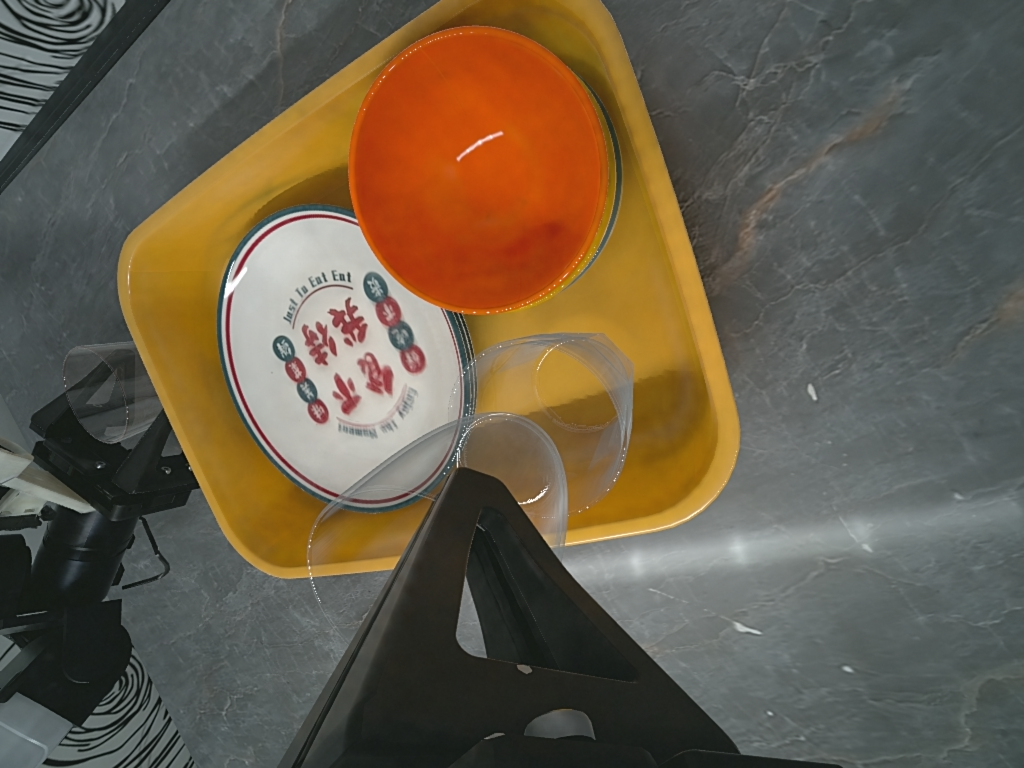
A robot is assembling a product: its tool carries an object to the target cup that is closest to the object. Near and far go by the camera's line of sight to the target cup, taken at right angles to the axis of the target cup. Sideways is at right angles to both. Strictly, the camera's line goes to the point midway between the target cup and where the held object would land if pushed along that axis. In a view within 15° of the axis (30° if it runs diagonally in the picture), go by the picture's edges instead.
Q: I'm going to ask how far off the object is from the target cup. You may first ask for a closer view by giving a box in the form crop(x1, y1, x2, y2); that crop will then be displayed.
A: crop(350, 330, 690, 670)
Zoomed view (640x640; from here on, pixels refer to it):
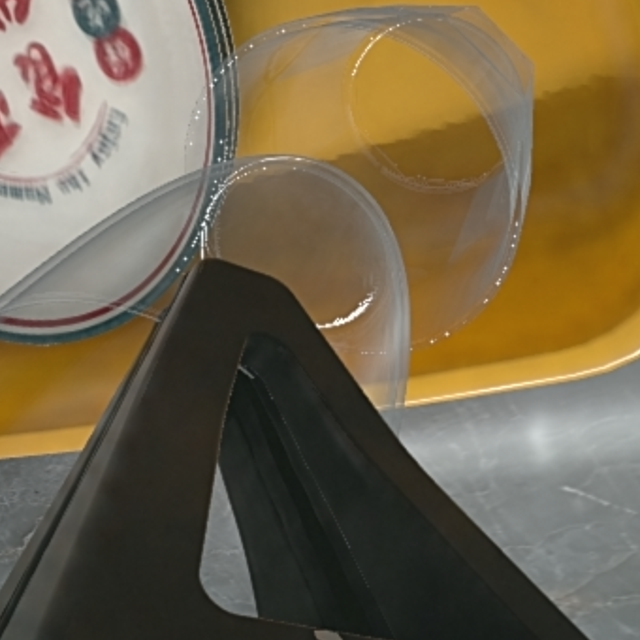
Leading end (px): (298, 248)
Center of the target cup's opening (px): (340, 193)
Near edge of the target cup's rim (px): (454, 79)
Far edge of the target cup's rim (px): (243, 290)
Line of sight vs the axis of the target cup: 29 degrees
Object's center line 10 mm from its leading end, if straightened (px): (280, 266)
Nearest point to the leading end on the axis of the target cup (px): (323, 210)
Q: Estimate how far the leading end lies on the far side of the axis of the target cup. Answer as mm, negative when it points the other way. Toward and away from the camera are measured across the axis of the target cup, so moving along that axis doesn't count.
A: 11.8
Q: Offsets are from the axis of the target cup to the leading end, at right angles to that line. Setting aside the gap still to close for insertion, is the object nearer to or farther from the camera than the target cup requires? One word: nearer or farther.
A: farther
